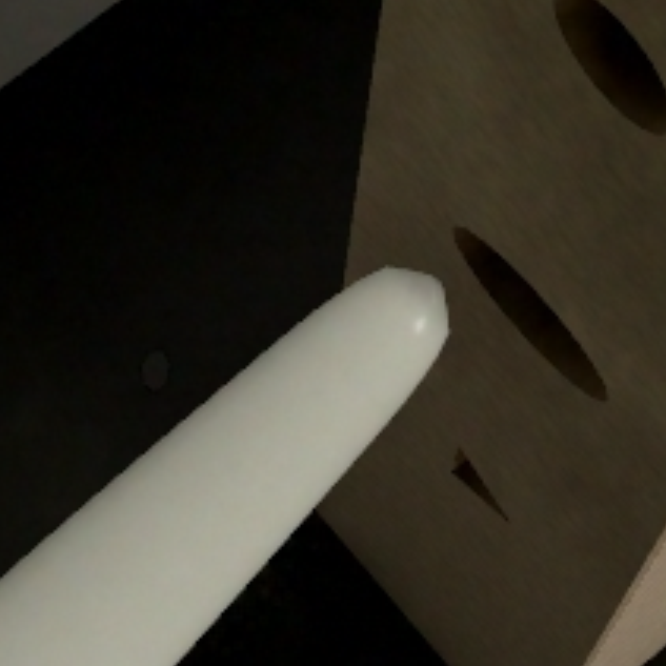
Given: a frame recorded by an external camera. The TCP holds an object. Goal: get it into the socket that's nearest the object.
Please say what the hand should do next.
Tilt the object's tail end 7 deg up in the image and 27 deg closer to the camera, pivoting on its leading end. Move the object 5 mm down in the image and 1 mm closer to the camera. Then push it straight in.
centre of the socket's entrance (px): [529, 313]
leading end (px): [436, 281]
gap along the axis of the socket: 3 mm
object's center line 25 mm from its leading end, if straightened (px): [74, 552]
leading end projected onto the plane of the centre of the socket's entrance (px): [473, 252]
